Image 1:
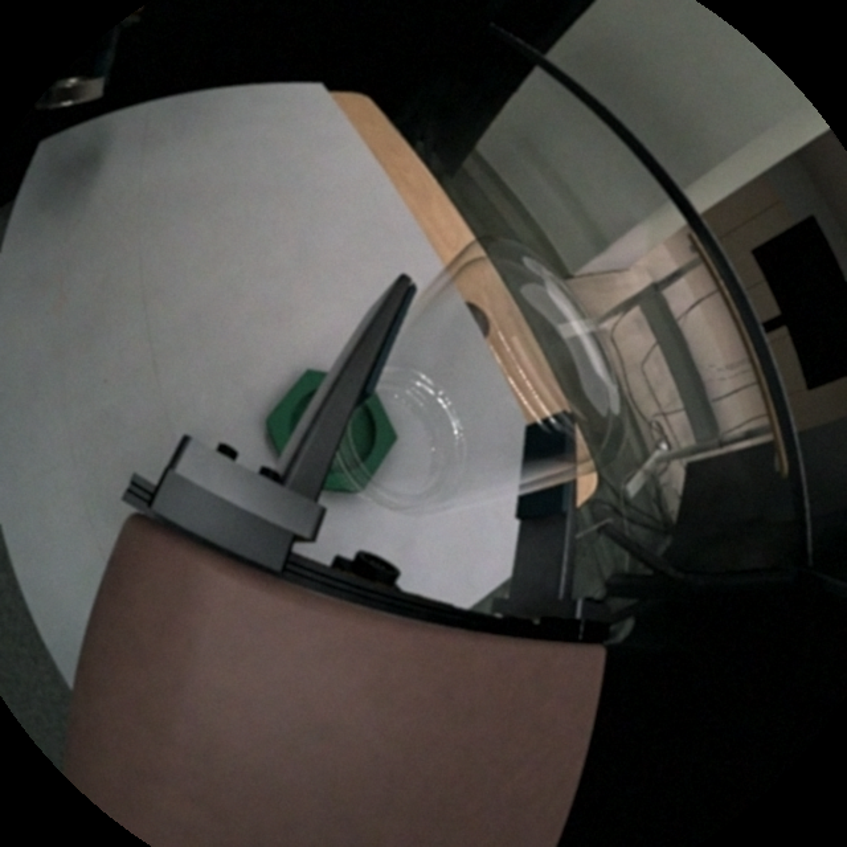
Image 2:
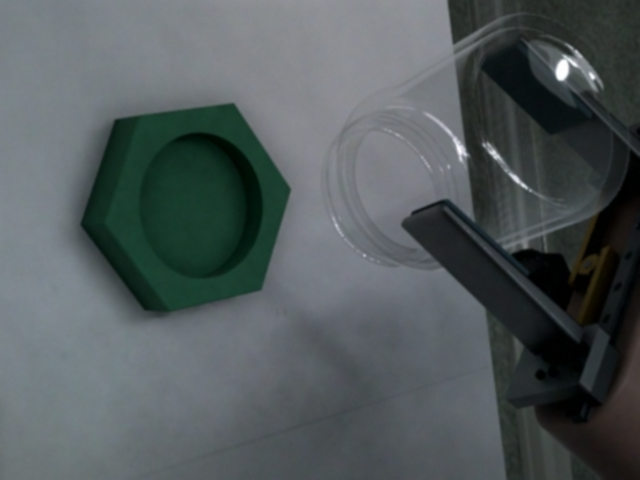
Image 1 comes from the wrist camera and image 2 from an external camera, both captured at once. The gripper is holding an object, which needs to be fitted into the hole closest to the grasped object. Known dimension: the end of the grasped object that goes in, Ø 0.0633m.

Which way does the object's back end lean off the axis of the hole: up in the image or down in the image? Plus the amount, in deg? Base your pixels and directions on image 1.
Up, 8°
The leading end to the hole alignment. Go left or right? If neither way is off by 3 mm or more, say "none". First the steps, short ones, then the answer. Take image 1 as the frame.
Leading end at [384, 446], hole at [333, 428]
Gap along the axis ≈ 85.8 mm
Pushed straight in, it lands at [348, 469]
Its miss has a component of 16.6 px right
Scale that way ≈ 1.37 px/mm
Offset = 16.6 / 1.37 = 12.1 mm
Answer: Left
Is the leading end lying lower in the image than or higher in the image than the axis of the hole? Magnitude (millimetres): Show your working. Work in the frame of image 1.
Leading end at [384, 446], hole at [333, 428]
Gap along the axis ≈ 85.8 mm
Pushed straight in, it lands at [348, 469]
Its miss has a component of 39.5 px down in the image
Scale that way ≈ 1.38 px/mm
Offset = 39.5 / 1.38 = 28.6 mm
Answer: Lower, 28.6 mm
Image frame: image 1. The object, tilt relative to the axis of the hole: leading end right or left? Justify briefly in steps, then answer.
Leading end at [384, 446]
50 mm back along its center line: [452, 406]
If it were straight, that would be at [428, 419]
The difference has a component of 26.5 px right
At about 2.51 px/mm, that's 26.5 / 2.51 = 10.6 mm
Its back end leans asin(10.6 / 50) = 12° that way, so its leading end points left
Answer: Left
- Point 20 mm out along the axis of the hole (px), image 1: [338, 421]
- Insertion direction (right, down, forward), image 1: [-0.41, 0.25, 0.88]
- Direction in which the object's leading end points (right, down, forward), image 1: [-0.59, 0.35, 0.73]
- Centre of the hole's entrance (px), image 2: [202, 205]
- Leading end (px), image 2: [382, 195]
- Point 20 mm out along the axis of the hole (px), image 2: [228, 204]
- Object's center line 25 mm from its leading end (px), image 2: [419, 177]
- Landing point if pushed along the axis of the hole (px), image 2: [260, 201]
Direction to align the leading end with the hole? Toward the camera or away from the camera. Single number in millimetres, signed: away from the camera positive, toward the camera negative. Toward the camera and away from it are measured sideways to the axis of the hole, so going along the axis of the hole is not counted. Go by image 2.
-31.1
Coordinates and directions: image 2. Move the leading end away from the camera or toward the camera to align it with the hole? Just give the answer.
Toward
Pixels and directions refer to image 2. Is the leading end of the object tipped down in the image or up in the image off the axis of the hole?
Down
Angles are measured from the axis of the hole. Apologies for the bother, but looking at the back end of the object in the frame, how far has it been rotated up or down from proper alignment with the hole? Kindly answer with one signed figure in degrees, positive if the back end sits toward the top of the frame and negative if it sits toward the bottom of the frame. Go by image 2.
+14°
